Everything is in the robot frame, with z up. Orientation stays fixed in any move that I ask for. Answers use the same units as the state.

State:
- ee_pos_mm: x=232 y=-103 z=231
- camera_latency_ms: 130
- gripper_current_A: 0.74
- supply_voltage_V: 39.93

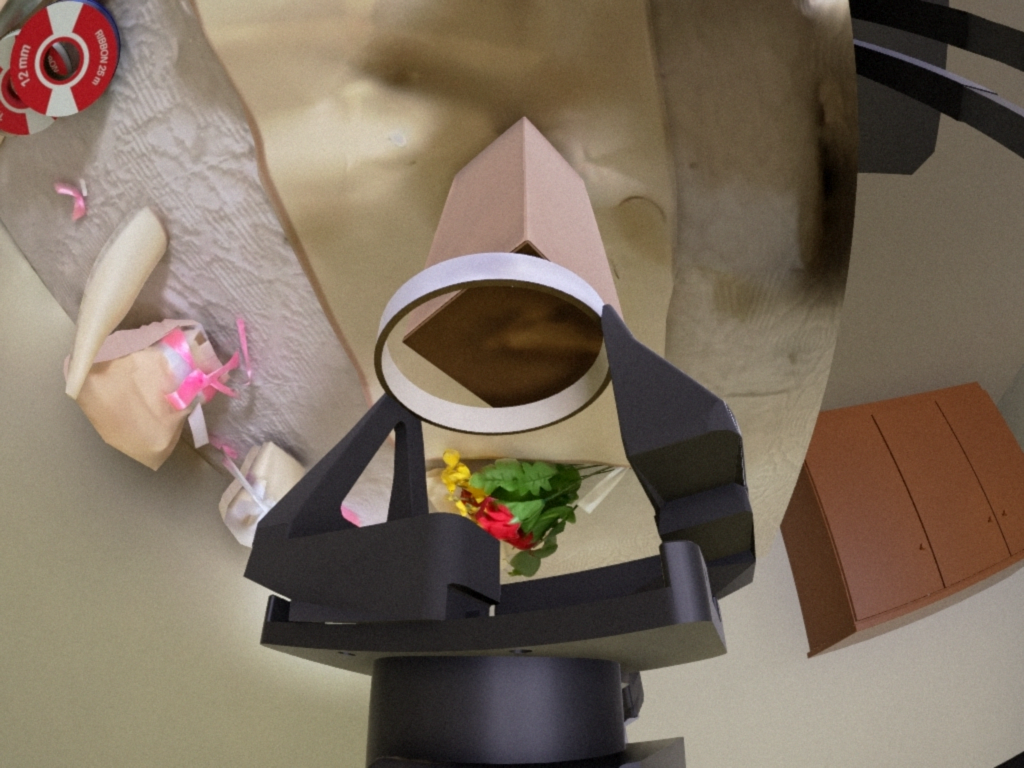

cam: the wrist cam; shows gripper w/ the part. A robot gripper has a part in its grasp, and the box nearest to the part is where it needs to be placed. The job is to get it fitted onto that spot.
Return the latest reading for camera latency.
130 ms
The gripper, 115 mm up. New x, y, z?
x=232 y=-103 z=346
